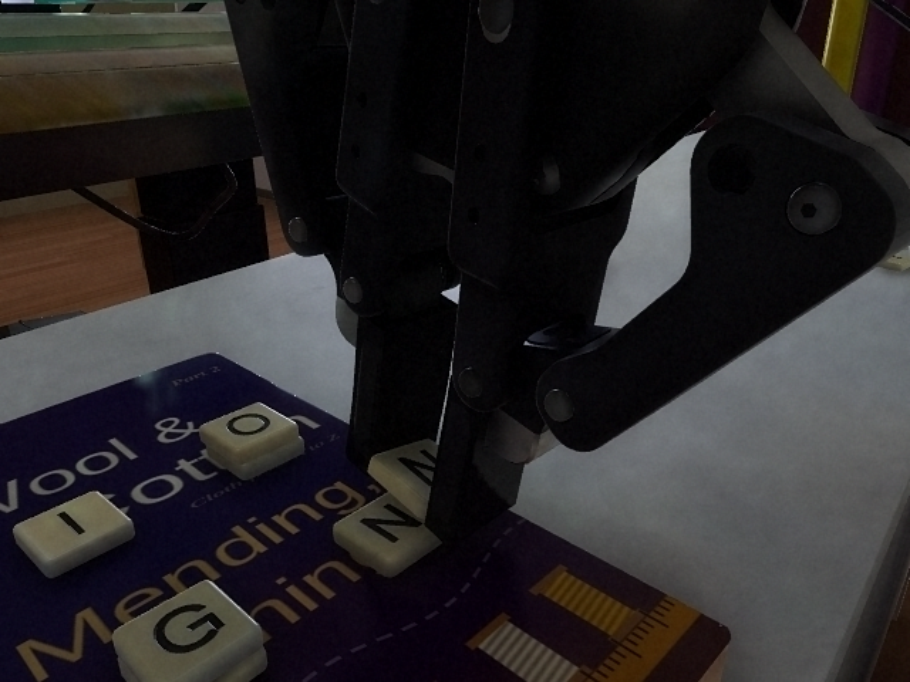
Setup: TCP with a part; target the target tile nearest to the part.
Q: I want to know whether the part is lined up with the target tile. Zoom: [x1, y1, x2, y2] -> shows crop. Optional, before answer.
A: [240, 310, 560, 630]
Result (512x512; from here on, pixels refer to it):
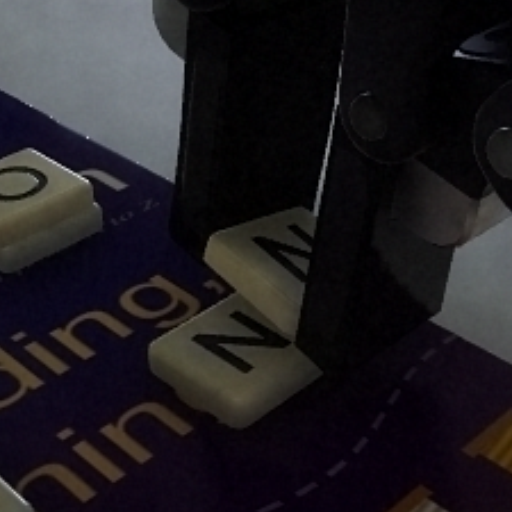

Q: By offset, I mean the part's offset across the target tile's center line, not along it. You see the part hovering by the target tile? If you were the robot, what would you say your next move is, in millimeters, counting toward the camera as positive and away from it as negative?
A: +6.4 mm

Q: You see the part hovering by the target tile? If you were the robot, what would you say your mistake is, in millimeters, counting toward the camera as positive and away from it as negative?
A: -6.4 mm

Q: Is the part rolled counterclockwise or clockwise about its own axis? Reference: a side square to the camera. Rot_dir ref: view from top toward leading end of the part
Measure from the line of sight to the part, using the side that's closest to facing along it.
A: clockwise

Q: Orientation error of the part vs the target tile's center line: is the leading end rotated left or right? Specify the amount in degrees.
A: left, 16.0 degrees

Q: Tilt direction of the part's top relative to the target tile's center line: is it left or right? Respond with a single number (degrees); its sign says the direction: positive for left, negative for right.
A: -16.0

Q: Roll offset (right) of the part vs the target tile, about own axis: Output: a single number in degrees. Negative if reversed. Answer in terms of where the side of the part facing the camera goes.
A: -0.9

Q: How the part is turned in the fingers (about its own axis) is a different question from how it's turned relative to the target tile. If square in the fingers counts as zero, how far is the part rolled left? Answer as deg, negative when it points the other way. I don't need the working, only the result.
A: -0.7
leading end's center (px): x=292, y=277
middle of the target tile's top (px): x=241, y=340
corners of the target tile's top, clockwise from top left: x=141, y=343, x=245, y=282, x=341, y=337, x=237, y=407
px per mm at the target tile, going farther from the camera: 4.5
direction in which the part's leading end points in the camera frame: [-0.27, 0.88, 0.40]
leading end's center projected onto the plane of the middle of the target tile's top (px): x=293, y=309
